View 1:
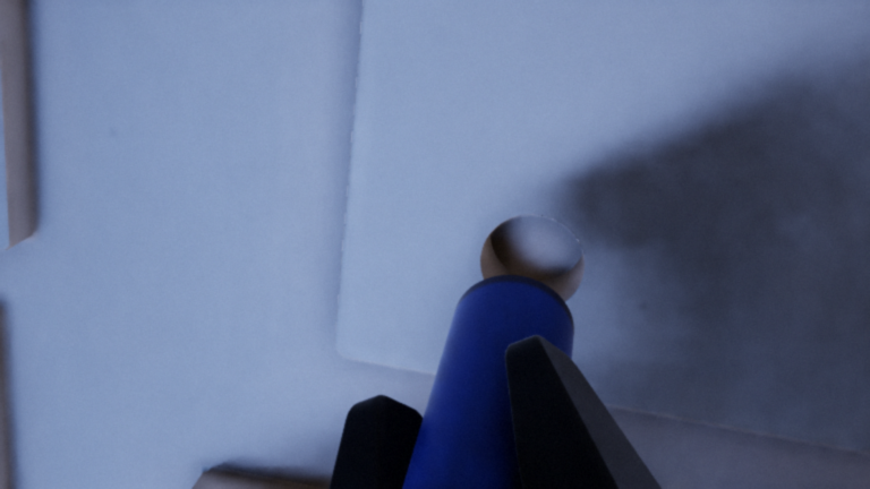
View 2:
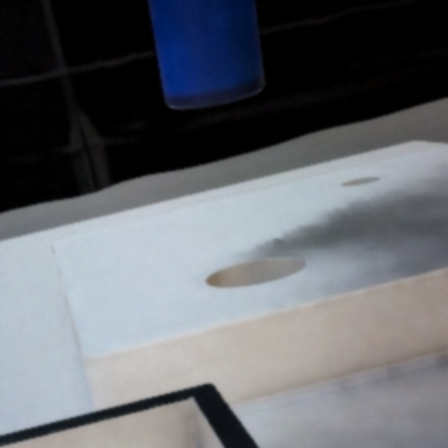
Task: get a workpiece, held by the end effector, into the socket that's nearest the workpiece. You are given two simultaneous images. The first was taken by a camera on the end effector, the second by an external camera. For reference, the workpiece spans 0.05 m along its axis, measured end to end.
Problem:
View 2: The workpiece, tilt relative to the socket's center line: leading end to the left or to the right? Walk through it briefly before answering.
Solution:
Leading end at (215, 96)
10 mm back along its center line: (205, 33)
If it were straight, that would be at (203, 33)
The difference has a component of 2.2 px to the right
At about 6.39 px/mm, that's 2.2 / 6.39 = 0.3 mm
Its rear end leans asin(0.3 / 10) = 2° that way, so its leading end points to the left
=> Left
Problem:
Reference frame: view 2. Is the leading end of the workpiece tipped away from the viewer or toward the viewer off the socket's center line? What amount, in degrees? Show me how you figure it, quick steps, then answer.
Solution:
If it were straight, the workpiece would be seen about 88° from end-on
It's seen about 80° from end-on
Its rear end leans 88 - 80 = 8° toward the viewer, so its leading end points away from the viewer
=> 8° away
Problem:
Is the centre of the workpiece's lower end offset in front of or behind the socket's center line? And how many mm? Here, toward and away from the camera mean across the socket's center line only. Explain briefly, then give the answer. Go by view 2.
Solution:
View 2: leading end at (215, 96), socket at (254, 271)
View 1: leading end at (513, 325), socket at (532, 264)
Let g be the gap along the axis, d the offset away from view 2's camera, and s the offset to the right in view 2
s ≈ -1.3 mm
In view 2 it looks 29.3 mm out along the axis: 0.97 g + 0.25 d = 29.3
In view 1 it looks 8.5 mm out along the axis: 0.37 g - 0.91 d + 0.18 s = 8.5
Solving: g = 29.6 mm, d = 2.4 mm
=> 2.4 mm behind
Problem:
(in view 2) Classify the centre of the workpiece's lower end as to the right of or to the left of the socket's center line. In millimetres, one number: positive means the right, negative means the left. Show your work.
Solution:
Leading end at (215, 96), socket at (254, 271)
Gap along the axis ≈ 29.6 mm
Pushed straight in, it lands at (246, 269)
Its miss has a component of 7.6 px to the left
Scale that way ≈ 5.95 px/mm
Offset = 7.6 / 5.95 = 1.3 mm
=> -1.3
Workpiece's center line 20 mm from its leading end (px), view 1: (495, 417)
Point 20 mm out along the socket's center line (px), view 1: (521, 314)
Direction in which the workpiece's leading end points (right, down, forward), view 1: [0.18, -0.47, 0.87]
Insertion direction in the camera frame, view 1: [0.17, -0.34, 0.93]
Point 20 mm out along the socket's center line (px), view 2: (233, 154)
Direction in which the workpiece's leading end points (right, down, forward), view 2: [0.20, 0.90, 0.39]
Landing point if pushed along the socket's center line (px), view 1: (530, 249)
